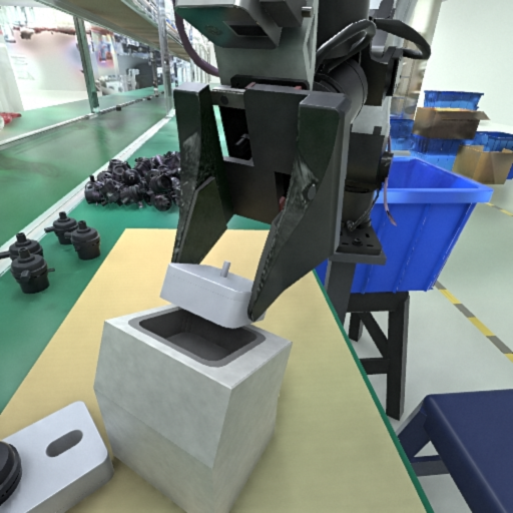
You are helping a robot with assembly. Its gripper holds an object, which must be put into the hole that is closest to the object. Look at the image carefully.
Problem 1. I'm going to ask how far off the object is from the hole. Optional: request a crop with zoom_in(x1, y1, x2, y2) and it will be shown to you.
zoom_in(100, 200, 300, 400)
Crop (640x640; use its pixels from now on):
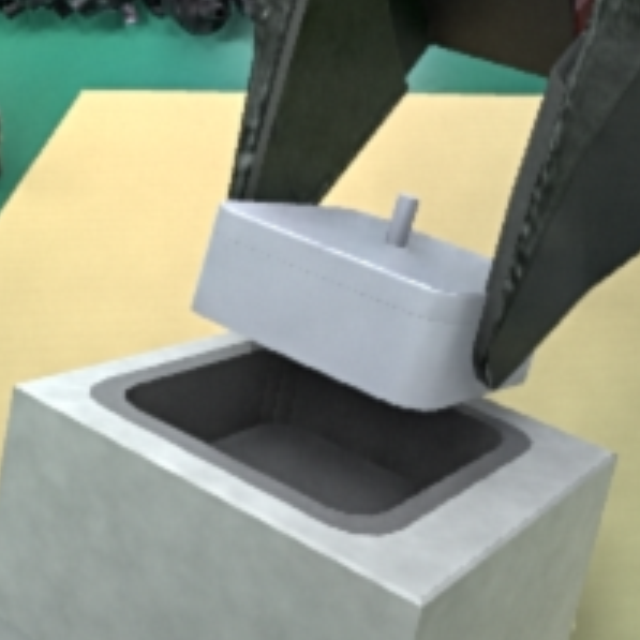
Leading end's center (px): (366, 344)
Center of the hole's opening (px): (323, 415)
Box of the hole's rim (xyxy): [105, 339, 516, 526]
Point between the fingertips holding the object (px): (347, 289)
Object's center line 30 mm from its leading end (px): (407, 201)
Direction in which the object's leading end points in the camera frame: [-0.28, 0.96, 0.07]
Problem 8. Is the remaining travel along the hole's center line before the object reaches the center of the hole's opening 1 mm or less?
No
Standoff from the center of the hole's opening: 9.6 mm
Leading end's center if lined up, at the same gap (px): (334, 367)
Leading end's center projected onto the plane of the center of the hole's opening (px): (356, 388)
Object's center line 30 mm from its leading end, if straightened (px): (398, 200)
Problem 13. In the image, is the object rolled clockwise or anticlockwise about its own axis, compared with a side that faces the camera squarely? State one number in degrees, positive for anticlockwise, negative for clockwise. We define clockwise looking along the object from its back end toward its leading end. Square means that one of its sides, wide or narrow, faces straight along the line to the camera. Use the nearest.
-29
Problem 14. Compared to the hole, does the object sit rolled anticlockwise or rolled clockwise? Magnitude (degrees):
Anticlockwise, 1 degree
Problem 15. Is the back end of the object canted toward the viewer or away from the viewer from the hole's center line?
Away
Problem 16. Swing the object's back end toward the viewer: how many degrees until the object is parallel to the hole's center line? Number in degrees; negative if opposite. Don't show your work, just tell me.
5
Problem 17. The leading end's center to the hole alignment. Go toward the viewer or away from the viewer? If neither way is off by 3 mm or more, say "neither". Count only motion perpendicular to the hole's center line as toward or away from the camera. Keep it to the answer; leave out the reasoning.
Toward
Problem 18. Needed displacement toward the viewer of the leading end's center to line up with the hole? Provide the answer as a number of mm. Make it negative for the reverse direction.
16.0
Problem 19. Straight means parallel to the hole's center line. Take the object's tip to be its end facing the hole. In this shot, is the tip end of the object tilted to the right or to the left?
It's tilted to the left.
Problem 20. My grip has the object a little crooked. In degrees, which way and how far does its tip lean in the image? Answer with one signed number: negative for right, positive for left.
4°
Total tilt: 6 degrees
